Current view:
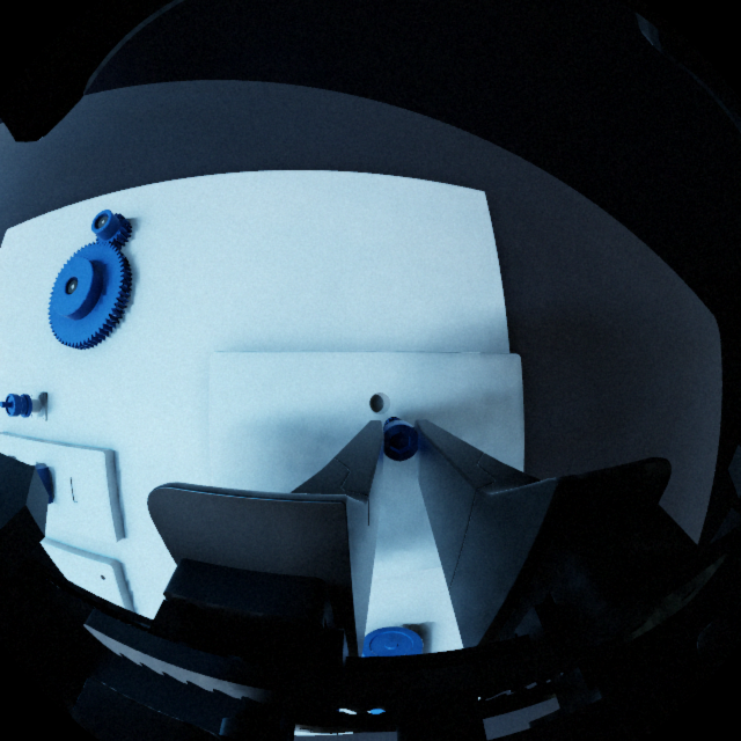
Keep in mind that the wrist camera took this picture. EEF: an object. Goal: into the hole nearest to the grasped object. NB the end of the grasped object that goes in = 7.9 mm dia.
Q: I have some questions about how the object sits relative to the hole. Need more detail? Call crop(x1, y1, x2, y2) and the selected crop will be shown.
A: crop(330, 350, 450, 470)
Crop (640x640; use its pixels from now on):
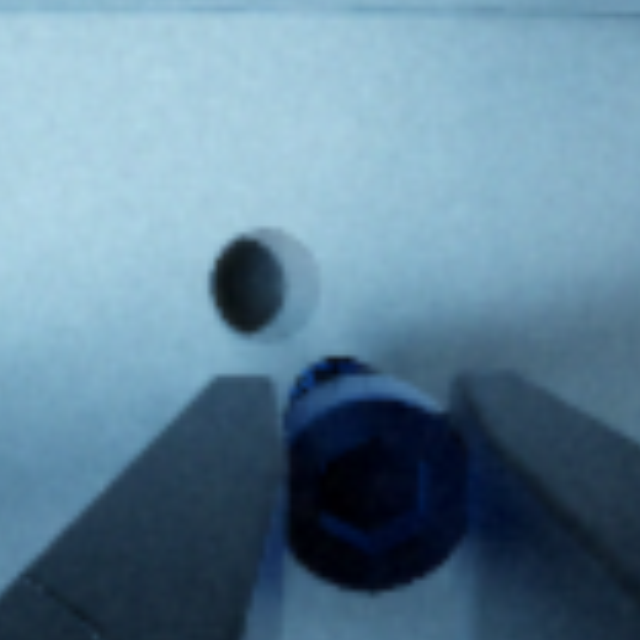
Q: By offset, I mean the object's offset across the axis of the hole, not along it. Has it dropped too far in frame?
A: Yes
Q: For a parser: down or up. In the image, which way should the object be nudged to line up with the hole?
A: up
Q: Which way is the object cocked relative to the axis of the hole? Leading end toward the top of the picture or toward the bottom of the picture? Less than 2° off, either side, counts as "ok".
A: up
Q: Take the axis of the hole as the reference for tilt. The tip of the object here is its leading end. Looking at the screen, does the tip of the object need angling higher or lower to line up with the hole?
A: Lower
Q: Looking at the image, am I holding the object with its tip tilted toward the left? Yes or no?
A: No
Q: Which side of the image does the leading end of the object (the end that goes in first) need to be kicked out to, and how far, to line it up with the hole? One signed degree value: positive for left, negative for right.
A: 9°
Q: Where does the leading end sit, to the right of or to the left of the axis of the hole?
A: right
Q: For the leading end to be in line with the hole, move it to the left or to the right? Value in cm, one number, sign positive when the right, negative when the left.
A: -0.4
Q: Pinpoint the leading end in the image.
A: (338, 406)
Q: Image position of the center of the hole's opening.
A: (267, 284)
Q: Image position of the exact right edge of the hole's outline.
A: (321, 284)
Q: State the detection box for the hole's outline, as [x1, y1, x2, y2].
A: [212, 229, 321, 339]
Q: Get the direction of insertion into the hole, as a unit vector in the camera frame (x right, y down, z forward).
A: [-0.16, 0.11, 0.98]
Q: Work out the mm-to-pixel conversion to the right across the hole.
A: 12.1
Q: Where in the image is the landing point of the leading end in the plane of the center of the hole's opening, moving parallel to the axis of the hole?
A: (311, 399)
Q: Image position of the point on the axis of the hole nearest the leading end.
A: (290, 283)
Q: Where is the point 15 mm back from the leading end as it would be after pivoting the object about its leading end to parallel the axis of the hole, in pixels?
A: (390, 419)
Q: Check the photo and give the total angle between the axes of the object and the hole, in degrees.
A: 12°
